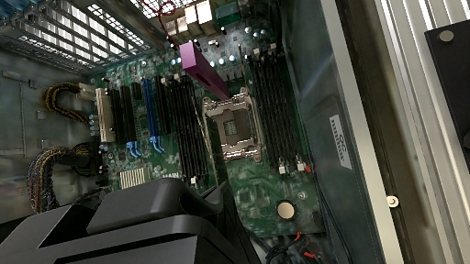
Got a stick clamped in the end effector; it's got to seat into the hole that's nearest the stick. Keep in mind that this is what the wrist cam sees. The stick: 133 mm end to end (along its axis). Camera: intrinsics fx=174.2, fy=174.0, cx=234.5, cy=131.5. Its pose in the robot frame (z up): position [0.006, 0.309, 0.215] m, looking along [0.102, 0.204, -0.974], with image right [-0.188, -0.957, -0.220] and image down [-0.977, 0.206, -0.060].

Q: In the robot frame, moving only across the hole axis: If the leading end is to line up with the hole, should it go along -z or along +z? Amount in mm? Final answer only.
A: +z, 6 mm
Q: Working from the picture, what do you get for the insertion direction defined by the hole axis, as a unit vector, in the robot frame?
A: [1.00, 0.00, 0.00]
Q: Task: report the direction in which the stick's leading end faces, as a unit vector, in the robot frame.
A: [0.99, 0.07, -0.16]
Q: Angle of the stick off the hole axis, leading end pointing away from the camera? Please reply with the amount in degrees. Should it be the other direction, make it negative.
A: 10
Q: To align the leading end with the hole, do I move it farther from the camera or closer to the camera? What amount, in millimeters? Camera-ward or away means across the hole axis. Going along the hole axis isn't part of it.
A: Can't tell exactly from this view: somewhere between 11 mm closer and 2 mm closer. A closer look or another angle would help.
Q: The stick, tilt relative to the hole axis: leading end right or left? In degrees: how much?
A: left, 1°
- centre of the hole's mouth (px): (203, 80)
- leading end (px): (210, 118)
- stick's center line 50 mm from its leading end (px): (221, 170)
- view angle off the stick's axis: 68°
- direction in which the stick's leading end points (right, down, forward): [-0.22, -0.94, 0.27]
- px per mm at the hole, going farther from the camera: 0.4
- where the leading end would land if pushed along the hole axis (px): (204, 83)
